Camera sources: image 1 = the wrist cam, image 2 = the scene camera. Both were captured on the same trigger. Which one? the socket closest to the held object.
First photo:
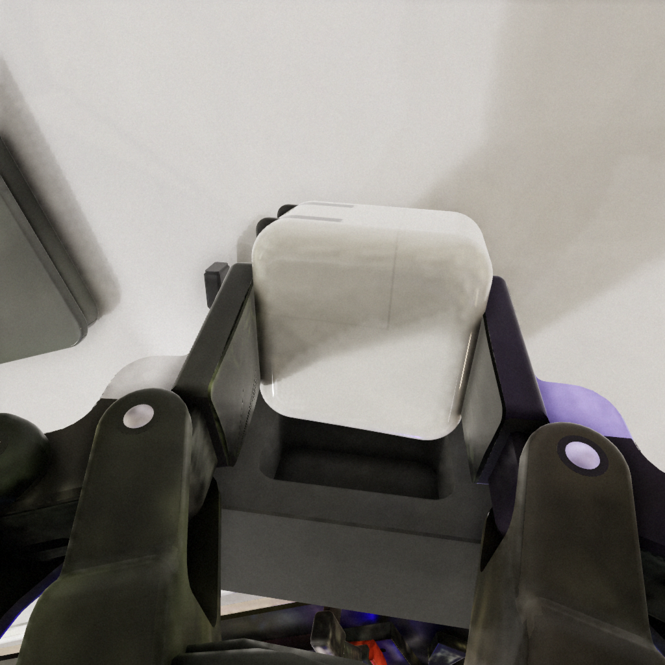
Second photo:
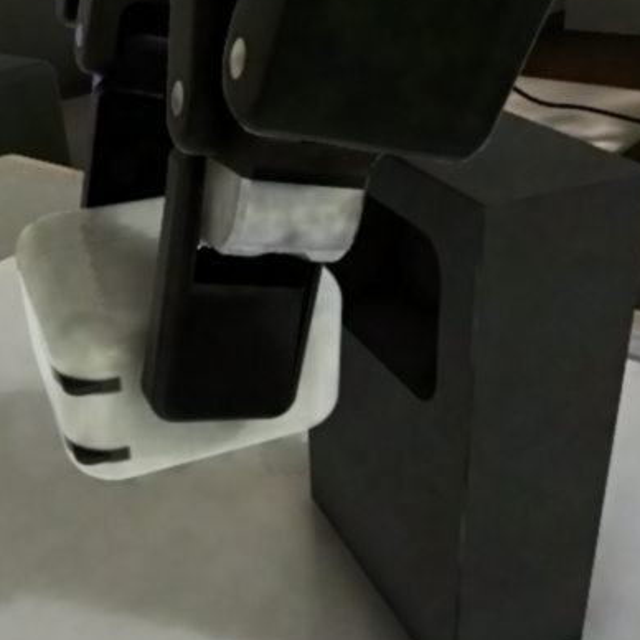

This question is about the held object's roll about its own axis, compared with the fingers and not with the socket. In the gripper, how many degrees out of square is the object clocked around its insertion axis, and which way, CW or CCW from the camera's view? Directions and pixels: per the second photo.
7° CW
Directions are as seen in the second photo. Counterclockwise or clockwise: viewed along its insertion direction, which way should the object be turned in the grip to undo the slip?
It should be turned counterclockwise in the grip.
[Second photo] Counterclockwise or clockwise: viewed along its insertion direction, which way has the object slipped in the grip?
It has slipped clockwise in the grip.
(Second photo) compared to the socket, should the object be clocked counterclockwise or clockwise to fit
counterclockwise
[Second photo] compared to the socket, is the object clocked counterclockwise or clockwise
clockwise
